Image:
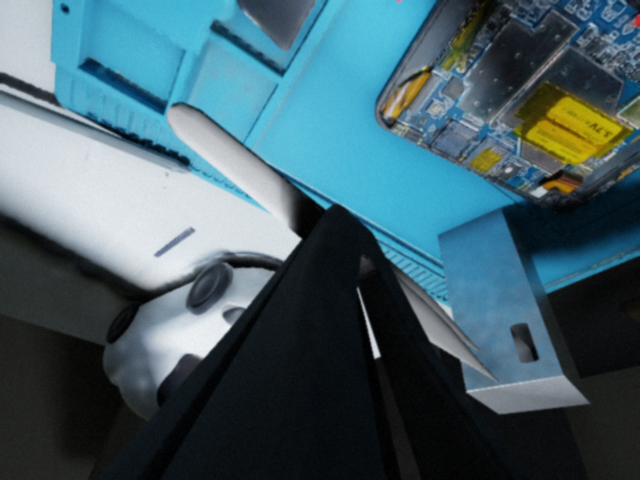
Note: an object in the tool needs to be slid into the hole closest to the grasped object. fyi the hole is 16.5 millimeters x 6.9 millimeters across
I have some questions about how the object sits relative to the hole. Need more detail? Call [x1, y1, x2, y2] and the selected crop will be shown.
[380, 280, 580, 480]
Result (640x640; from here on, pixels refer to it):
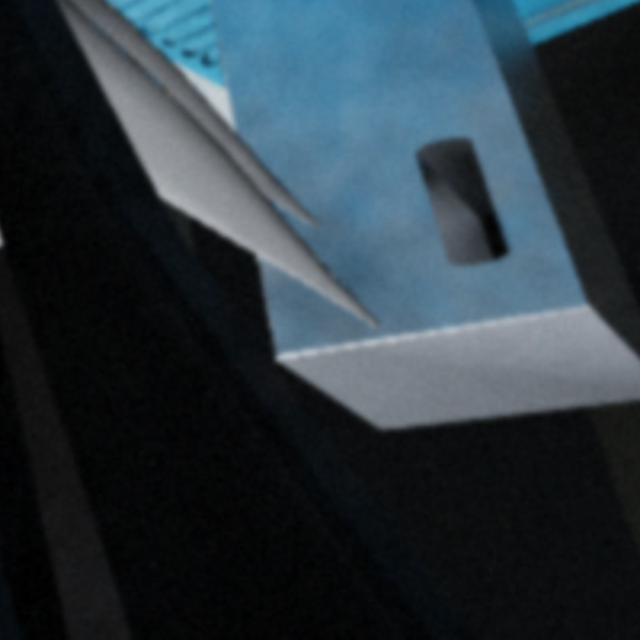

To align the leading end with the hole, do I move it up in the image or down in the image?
up

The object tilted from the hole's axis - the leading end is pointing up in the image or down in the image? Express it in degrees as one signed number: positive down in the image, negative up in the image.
-0.5

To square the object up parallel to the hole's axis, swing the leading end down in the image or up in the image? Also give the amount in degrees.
down, 0.5°

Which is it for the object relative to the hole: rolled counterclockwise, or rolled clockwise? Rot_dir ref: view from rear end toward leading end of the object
counterclockwise
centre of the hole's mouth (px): [459, 199]
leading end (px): [349, 275]
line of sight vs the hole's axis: 26.9°
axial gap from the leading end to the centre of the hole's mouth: 12.1 mm
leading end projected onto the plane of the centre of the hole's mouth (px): [390, 308]
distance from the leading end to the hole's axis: 16.3 mm
